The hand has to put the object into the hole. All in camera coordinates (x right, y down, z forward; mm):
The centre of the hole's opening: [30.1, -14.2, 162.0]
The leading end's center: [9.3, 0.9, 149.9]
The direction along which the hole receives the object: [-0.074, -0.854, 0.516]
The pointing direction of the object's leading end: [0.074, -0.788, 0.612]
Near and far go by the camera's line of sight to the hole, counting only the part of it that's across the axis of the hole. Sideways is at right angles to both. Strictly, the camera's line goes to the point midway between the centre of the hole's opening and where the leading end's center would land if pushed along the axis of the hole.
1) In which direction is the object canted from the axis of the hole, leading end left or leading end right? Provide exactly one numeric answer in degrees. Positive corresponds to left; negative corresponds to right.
-7
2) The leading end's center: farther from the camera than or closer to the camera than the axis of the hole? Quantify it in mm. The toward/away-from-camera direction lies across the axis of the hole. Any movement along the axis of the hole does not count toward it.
6.9 mm closer
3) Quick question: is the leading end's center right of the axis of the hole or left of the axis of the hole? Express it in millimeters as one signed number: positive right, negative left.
-21.2
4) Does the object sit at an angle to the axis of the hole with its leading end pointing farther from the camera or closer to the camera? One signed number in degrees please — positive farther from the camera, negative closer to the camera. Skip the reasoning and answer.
8
